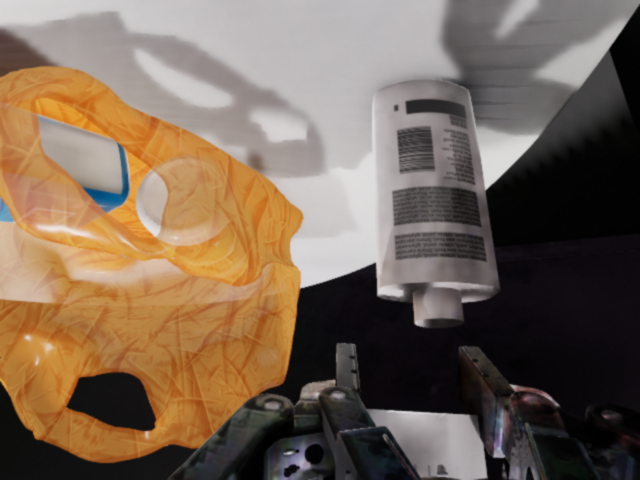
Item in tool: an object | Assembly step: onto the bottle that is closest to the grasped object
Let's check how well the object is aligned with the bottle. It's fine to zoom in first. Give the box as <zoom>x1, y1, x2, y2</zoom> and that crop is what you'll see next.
<zoom>270, 230, 520, 480</zoom>
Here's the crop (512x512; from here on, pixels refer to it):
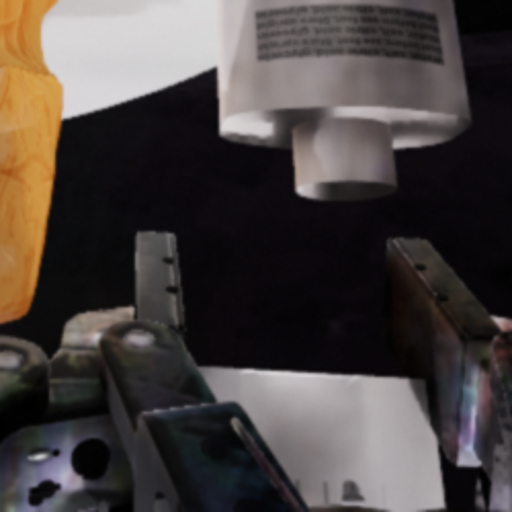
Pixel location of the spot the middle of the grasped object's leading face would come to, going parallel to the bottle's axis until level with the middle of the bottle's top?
(280, 196)
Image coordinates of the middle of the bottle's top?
(346, 191)
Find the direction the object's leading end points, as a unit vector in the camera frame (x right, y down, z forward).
[0.05, -0.91, 0.42]
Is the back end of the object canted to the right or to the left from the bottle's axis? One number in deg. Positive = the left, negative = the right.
1
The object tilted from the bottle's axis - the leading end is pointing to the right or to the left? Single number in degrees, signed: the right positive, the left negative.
1
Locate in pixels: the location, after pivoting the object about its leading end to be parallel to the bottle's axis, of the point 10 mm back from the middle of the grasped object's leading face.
(294, 436)
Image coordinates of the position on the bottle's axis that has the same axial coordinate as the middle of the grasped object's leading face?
(362, 375)
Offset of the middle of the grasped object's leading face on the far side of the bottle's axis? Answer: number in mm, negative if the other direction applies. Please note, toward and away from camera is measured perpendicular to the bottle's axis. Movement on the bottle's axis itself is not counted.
3.4
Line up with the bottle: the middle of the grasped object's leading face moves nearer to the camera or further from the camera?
Nearer
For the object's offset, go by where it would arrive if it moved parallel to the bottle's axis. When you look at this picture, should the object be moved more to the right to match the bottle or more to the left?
right
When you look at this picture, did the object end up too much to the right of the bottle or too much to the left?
left
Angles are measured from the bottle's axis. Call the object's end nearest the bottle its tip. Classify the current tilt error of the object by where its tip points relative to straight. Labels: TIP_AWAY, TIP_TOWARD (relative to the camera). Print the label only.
TIP_AWAY
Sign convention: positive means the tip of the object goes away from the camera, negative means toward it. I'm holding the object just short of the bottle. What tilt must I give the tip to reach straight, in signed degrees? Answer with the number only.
-2
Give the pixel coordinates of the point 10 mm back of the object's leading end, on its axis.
(293, 437)
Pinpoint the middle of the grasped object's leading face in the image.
(290, 373)
